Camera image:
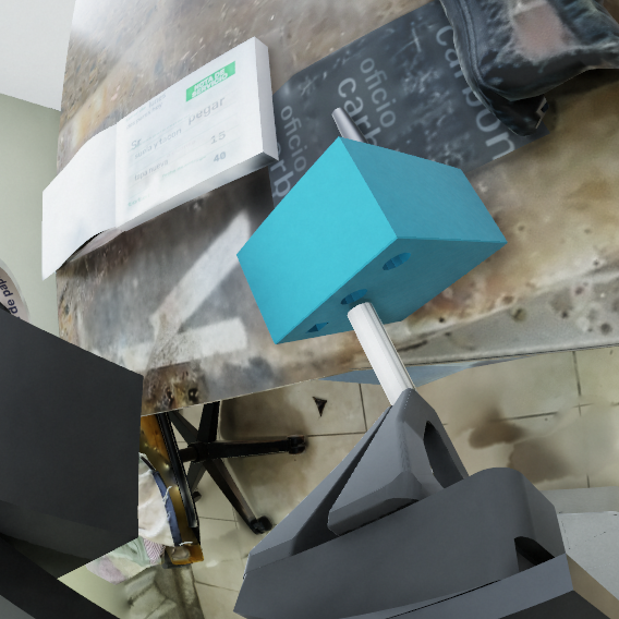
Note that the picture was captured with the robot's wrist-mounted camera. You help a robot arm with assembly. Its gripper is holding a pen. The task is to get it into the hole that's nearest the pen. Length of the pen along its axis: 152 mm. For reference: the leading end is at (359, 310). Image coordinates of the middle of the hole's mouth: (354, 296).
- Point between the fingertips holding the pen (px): (410, 409)
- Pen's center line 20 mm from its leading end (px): (383, 357)
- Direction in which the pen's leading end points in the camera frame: [-0.43, -0.82, 0.38]

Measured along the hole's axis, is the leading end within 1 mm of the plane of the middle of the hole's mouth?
No
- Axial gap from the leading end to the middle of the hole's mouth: 4.9 mm
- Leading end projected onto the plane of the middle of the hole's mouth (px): (354, 298)
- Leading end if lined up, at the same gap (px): (360, 308)
